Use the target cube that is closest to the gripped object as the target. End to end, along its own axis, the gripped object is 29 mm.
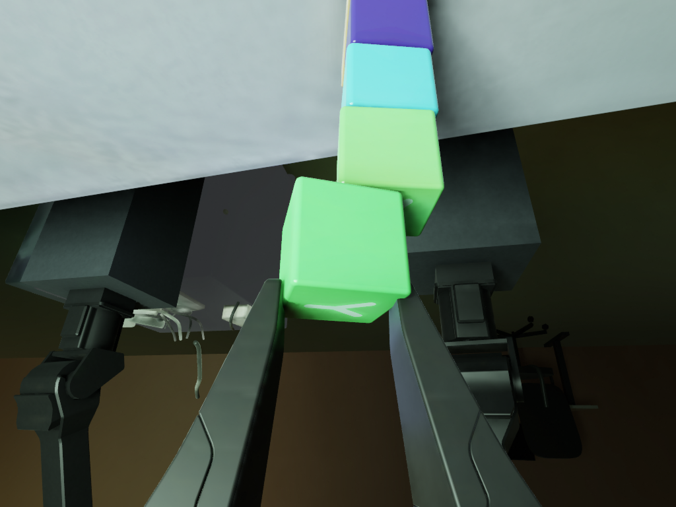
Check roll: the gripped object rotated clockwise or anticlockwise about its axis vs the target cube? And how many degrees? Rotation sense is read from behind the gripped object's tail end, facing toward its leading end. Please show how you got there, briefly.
Across its leading end, its midline runs from (288, 204) to (383, 217)
Matched to the target cube, that would run from (288, 210) to (386, 212)
So it's rolled about 13° clockwise
Final answer: Clockwise, 13°
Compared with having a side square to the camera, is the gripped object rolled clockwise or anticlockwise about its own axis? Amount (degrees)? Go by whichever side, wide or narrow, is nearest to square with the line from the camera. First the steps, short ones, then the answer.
Across its leading end, its midline runs from (288, 204) to (383, 217)
Square to the camera, that would run from (288, 211) to (387, 211)
So it's rolled about 15° clockwise
Final answer: Clockwise, 15°
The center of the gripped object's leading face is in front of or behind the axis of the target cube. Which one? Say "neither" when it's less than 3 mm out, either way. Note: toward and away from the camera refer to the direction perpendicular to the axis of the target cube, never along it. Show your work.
Leading end at (337, 211), target cube at (384, 214)
Gap along the axis ≈ 1.4 mm
Pushed straight on, it lands at (337, 207)
Its miss has a component of 7.5 px toward the viewer
Scale that way ≈ 1.78 px/mm
Offset = 7.5 / 1.78 = 4.2 mm
Final answer: In front
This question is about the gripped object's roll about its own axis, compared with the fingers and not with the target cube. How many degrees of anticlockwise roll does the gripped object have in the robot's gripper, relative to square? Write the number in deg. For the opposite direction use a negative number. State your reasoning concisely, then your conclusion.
Across its leading end, its midline runs from (288, 204) to (383, 217)
Square in the fingers, that would run from (288, 210) to (386, 212)
So it's rolled about 13° clockwise
Final answer: -13
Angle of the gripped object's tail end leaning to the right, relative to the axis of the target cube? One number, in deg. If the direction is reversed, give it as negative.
+1
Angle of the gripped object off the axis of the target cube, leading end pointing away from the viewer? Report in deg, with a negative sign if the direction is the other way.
0
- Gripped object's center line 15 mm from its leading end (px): (338, 257)
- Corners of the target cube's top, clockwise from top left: (338, 183), (446, 187), (420, 238), (334, 235)
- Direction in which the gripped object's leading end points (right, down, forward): [-0.01, -0.90, 0.43]
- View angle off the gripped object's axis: 58°
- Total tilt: 1°
